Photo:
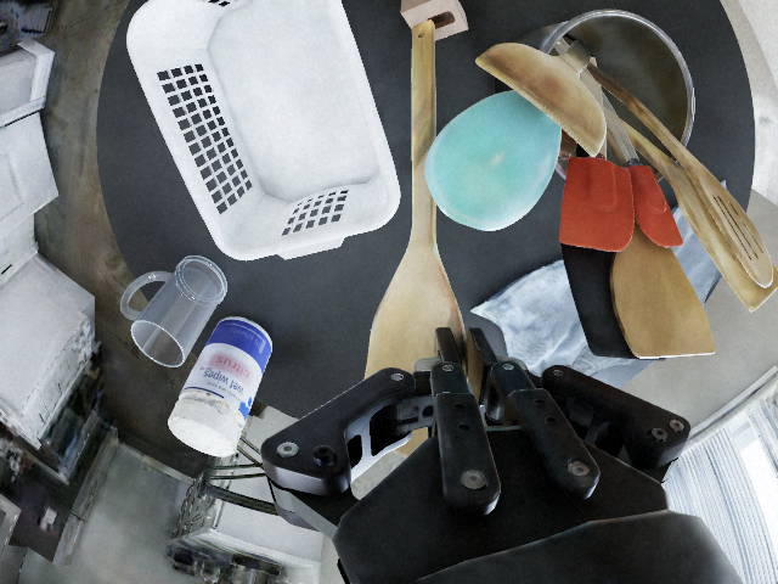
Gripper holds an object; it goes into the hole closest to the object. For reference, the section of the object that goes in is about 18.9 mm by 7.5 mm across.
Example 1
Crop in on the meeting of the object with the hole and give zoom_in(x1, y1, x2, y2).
zoom_in(350, 0, 480, 130)
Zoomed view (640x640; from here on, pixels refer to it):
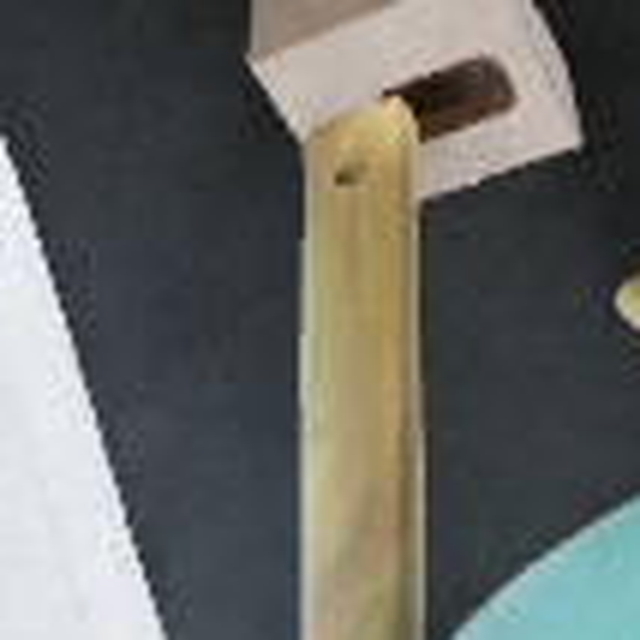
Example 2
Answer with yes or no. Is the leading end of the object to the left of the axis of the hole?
yes
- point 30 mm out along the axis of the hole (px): (452, 177)
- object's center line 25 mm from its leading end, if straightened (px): (359, 189)
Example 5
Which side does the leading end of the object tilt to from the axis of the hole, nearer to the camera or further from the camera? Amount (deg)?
8° nearer
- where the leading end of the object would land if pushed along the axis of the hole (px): (359, 91)
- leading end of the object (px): (359, 122)
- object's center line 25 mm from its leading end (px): (359, 206)
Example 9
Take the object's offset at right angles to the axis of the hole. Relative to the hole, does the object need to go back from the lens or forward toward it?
Back from the lens, 2.3 mm.
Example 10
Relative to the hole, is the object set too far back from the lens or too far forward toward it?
Too far forward toward the lens, 2.3 mm.
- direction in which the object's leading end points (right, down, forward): [0.06, -0.98, 0.20]
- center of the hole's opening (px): (446, 101)
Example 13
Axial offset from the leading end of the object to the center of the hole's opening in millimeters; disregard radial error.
Unclear from this far: roughly 0 to 27 mm. A closer look would settle it.
